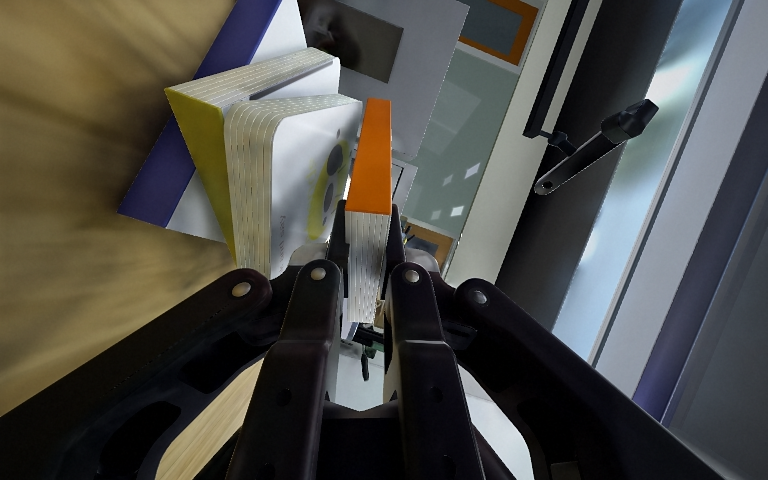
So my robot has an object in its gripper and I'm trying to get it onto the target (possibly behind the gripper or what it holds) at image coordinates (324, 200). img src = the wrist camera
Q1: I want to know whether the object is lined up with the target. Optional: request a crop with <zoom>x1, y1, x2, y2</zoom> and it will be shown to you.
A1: <zoom>100, 0, 510, 410</zoom>
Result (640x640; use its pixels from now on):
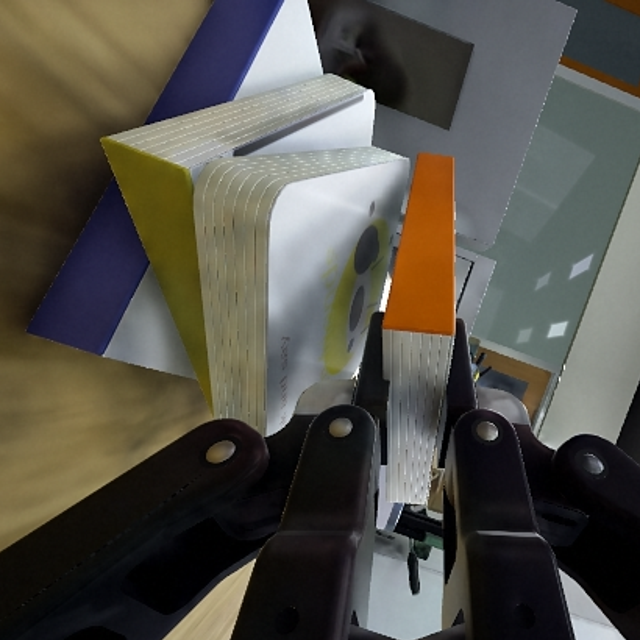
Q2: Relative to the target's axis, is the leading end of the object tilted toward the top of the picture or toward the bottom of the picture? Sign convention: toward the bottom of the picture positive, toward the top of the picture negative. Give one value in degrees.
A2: +14
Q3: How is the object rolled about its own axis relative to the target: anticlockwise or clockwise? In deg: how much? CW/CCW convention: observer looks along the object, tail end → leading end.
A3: Anticlockwise, 12°
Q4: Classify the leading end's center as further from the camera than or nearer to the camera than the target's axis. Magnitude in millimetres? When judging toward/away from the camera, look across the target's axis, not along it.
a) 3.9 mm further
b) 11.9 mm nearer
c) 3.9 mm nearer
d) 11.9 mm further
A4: d
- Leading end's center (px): (400, 329)
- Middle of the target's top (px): (349, 312)
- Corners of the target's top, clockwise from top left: (270, 188), (412, 156), (372, 346), (268, 515)
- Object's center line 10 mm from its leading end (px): (427, 332)
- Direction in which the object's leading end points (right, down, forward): [-0.99, -0.08, -0.06]
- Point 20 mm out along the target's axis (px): (406, 331)
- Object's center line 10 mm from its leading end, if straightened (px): (425, 338)
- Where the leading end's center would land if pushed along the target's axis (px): (357, 315)
